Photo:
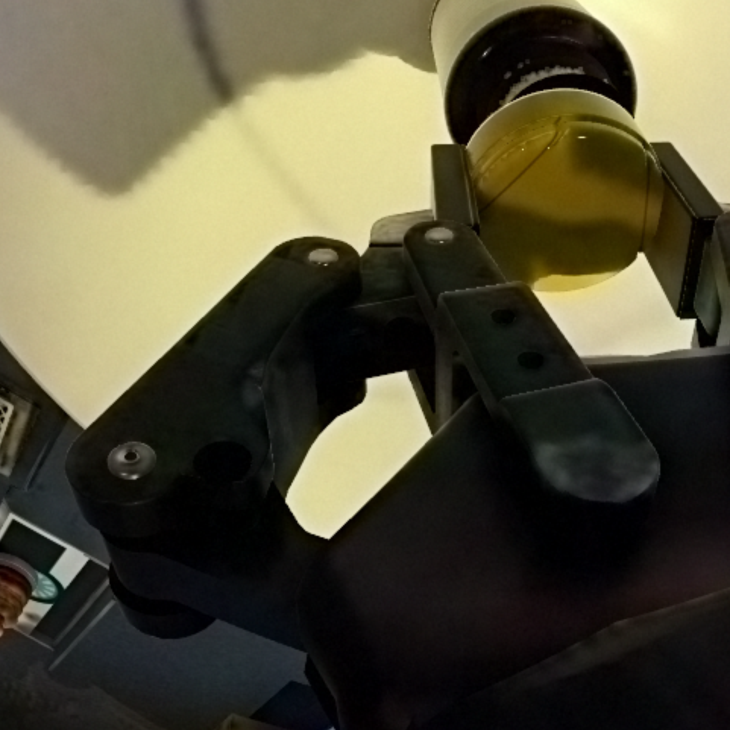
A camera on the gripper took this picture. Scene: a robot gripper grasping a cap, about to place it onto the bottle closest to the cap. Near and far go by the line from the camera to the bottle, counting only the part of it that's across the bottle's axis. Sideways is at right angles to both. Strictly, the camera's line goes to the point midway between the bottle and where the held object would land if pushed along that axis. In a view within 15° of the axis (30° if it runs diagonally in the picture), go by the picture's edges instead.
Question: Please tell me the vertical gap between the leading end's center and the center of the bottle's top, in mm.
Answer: 10.8 mm
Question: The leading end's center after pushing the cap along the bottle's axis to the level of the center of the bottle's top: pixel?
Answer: (546,153)
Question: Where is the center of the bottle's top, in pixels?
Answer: (565,144)
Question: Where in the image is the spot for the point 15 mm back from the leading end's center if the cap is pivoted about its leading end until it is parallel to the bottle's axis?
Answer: (569,205)
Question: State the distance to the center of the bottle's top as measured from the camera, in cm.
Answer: 17.7 cm
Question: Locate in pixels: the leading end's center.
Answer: (554,173)
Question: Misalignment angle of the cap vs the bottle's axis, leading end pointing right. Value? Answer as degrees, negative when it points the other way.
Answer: 4
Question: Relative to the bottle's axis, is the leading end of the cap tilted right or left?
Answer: right
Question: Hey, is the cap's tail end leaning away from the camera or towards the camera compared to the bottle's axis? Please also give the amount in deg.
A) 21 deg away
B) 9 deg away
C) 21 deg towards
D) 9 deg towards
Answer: B
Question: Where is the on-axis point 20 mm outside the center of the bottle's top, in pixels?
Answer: (585,183)
